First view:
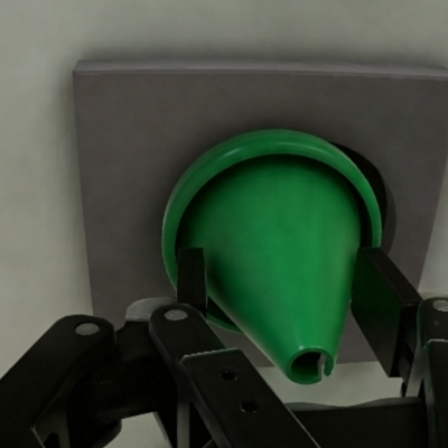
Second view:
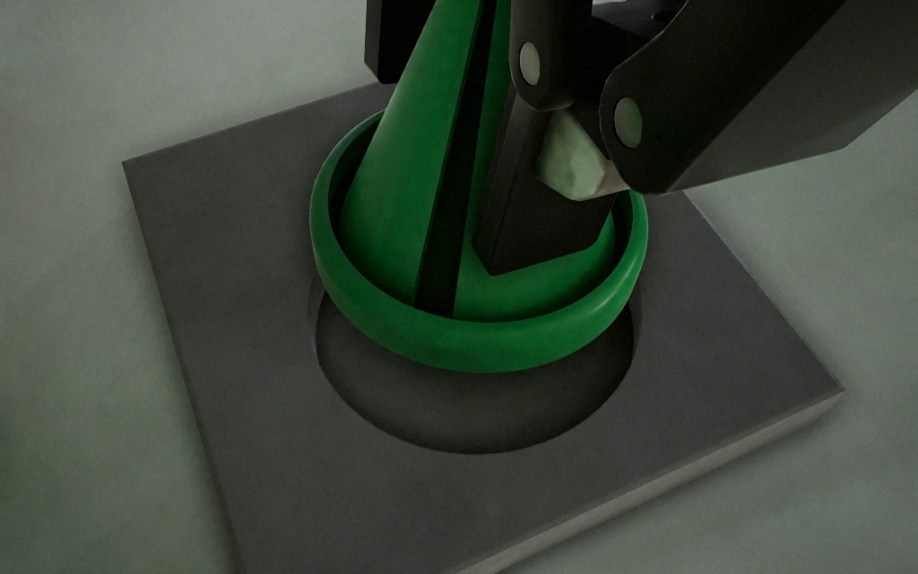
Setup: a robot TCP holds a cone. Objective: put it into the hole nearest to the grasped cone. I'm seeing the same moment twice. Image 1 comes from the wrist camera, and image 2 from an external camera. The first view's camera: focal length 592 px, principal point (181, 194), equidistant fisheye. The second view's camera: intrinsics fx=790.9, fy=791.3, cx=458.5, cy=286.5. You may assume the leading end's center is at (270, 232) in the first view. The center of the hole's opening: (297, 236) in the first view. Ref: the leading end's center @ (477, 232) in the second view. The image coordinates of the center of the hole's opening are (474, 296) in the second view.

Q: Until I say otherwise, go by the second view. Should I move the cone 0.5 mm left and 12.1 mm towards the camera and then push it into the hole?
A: Not yet. Tilt the cone's rear end 4 degrees left and 3 degrees towards the camera, pivoting on its leading end. Then make that move, and push it straight in.
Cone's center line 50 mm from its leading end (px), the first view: (296, 321)
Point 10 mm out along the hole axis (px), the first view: (303, 252)
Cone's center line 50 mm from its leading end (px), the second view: (498, 36)
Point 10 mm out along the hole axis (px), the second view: (474, 269)
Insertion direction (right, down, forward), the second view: [0.01, 0.56, 0.83]
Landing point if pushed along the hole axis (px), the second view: (477, 251)
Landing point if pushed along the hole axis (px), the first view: (267, 222)
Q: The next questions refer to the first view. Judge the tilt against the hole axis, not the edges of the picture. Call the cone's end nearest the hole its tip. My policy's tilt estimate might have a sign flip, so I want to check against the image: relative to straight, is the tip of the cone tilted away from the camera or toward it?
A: The tip is tilted away from the camera.
